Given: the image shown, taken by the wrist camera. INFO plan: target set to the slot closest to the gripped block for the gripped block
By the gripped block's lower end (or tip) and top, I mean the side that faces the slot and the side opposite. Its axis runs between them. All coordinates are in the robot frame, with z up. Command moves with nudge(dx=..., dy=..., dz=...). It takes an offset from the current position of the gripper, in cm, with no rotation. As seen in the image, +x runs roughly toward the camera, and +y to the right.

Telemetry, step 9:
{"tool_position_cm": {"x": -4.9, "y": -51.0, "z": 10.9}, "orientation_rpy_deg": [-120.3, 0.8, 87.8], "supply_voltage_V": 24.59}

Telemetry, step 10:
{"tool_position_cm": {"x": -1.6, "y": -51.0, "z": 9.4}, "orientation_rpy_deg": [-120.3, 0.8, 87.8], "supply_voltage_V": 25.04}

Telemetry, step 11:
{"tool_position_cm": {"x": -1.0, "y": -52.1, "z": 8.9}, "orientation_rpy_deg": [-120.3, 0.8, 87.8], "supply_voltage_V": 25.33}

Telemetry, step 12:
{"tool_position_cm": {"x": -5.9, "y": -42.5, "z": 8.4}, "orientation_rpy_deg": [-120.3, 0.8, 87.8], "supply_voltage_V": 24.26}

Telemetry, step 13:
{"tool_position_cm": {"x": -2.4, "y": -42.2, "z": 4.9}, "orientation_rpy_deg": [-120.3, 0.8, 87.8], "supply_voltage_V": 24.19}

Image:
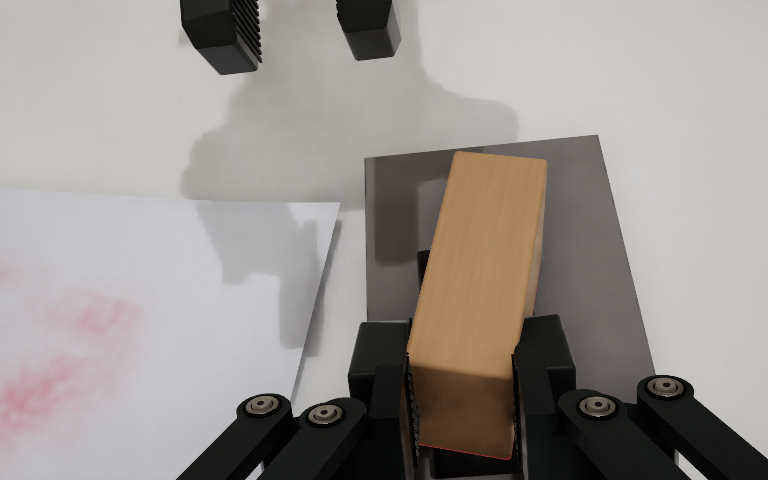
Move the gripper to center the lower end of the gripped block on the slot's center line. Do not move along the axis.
nudge(dx=0.0, dy=0.0, dz=0.0)
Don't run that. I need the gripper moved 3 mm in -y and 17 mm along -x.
nudge(dx=-1.7, dy=-0.3, dz=0.0)
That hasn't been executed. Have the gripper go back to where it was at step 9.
nudge(dx=-2.5, dy=-8.8, dz=6.0)
